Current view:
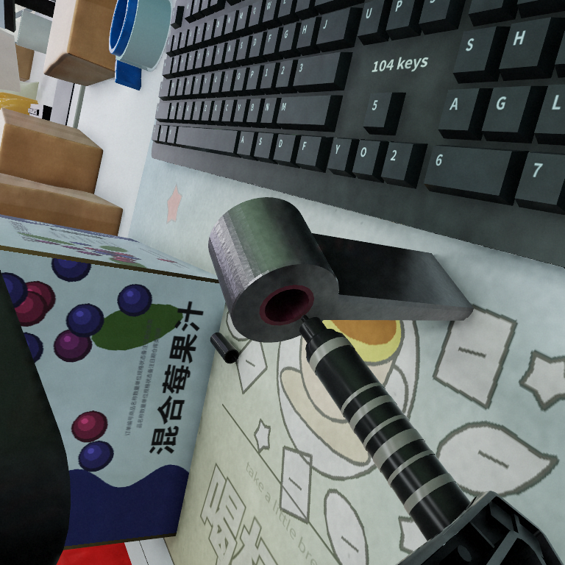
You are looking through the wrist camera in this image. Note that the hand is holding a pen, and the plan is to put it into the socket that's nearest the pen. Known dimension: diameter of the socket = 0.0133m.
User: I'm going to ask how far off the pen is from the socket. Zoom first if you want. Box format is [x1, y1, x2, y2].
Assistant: [190, 250, 380, 440]
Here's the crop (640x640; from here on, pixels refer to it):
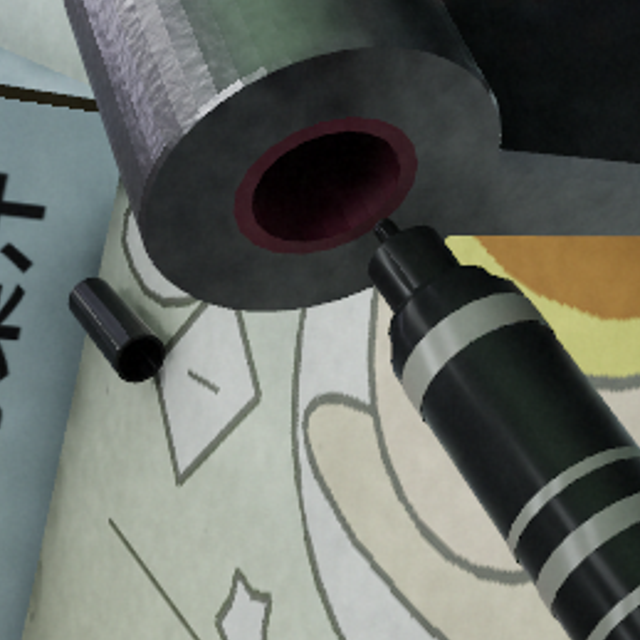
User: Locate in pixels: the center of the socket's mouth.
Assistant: (326, 188)
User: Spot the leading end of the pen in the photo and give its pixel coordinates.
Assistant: (380, 221)
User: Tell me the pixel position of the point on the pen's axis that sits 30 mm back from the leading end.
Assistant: (571, 492)
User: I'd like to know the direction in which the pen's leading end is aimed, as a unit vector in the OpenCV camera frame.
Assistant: [-0.46, -0.64, 0.62]
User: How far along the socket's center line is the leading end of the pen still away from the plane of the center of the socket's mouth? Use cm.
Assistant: 0.27 cm
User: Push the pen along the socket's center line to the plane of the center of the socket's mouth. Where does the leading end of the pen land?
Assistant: (369, 199)
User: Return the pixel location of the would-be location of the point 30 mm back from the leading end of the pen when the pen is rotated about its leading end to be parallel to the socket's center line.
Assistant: (514, 514)
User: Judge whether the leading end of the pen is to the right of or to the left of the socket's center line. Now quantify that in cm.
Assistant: right, 0.30 cm
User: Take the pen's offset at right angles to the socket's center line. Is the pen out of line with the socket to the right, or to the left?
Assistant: right
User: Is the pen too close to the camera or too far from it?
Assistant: Too far
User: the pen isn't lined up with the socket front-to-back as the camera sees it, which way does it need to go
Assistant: forward, toward the camera
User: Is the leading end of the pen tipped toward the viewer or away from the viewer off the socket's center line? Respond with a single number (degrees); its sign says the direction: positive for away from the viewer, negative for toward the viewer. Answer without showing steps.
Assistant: -2.8
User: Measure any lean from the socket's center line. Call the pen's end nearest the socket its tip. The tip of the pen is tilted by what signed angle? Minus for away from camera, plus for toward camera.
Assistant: +2.8°
